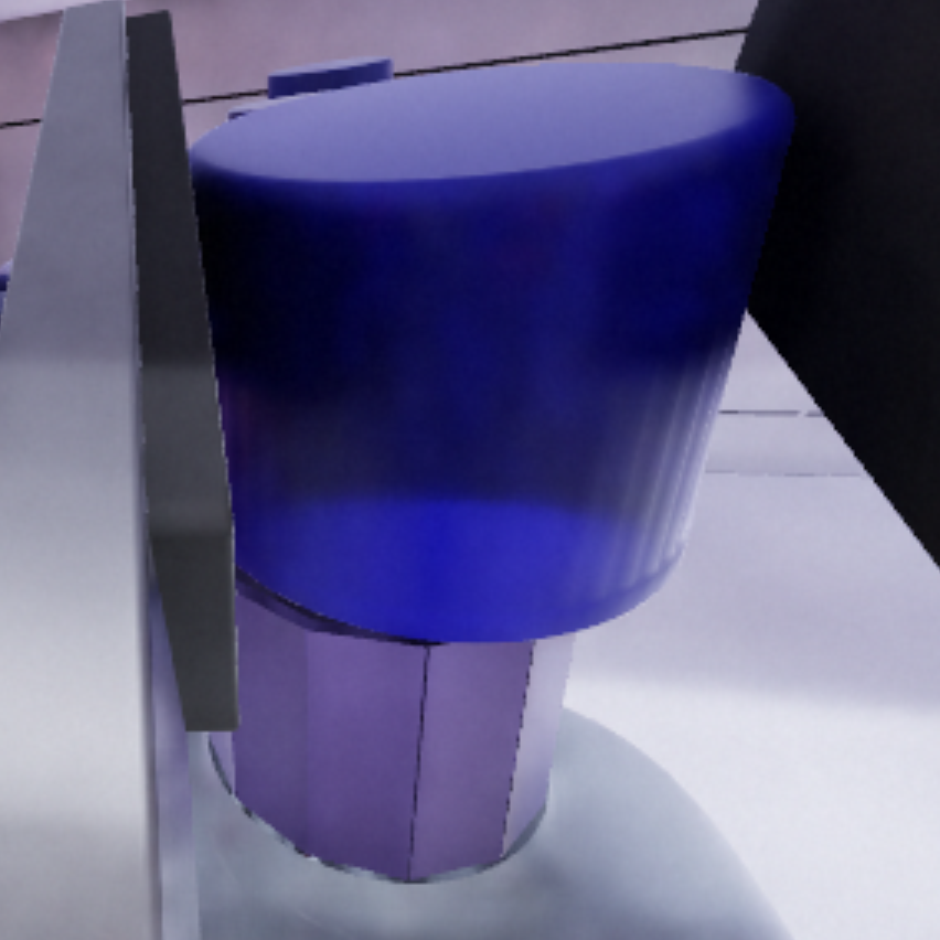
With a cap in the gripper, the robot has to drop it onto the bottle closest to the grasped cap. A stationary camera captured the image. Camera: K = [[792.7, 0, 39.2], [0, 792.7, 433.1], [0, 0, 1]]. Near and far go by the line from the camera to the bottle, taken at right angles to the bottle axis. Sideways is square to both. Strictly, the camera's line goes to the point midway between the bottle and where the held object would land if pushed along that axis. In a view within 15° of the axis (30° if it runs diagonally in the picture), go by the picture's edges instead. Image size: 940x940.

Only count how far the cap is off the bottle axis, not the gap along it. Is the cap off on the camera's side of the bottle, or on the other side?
the other side
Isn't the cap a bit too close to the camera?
No
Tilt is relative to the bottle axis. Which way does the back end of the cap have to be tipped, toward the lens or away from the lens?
Away from the lens
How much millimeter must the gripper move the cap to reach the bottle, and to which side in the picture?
3.5 mm to the left
